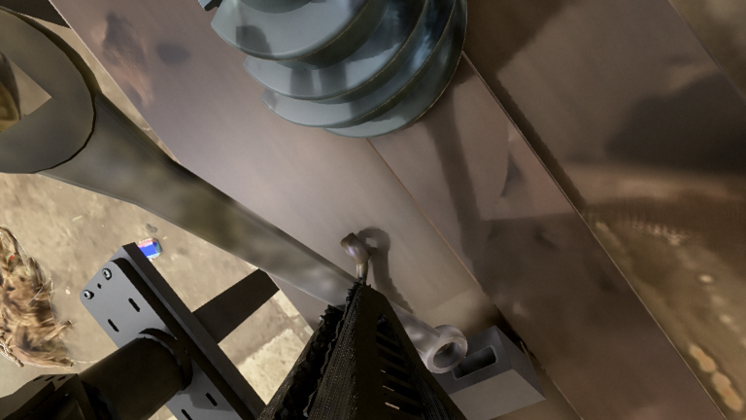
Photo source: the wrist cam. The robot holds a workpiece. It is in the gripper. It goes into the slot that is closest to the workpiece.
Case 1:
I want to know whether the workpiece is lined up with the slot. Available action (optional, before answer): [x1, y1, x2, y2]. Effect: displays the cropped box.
[400, 280, 540, 420]
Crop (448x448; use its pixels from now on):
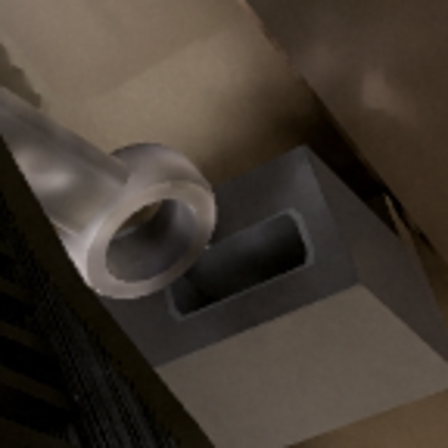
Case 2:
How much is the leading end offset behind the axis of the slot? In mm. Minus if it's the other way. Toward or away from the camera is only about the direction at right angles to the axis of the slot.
-0.8
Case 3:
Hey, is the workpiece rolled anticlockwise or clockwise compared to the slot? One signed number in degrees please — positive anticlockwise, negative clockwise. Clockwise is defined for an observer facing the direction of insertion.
+20
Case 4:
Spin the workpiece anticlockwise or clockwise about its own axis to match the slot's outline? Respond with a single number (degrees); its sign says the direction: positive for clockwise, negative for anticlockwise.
+20
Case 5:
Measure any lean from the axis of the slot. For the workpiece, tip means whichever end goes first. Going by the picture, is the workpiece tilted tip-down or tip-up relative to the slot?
tip-up
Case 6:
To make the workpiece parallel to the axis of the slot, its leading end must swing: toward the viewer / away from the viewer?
toward
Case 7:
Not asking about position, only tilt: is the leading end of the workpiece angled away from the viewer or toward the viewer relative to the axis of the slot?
away
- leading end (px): [181, 244]
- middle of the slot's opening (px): [234, 264]
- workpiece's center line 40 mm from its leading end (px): [36, 163]
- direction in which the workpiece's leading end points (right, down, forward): [0.69, 0.55, 0.47]
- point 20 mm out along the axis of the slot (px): [174, 214]
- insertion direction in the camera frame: [0.65, 0.64, 0.40]
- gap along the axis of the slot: 15.5 mm
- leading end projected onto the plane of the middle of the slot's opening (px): [227, 282]
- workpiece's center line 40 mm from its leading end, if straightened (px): [43, 132]
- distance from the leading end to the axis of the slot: 3.4 mm
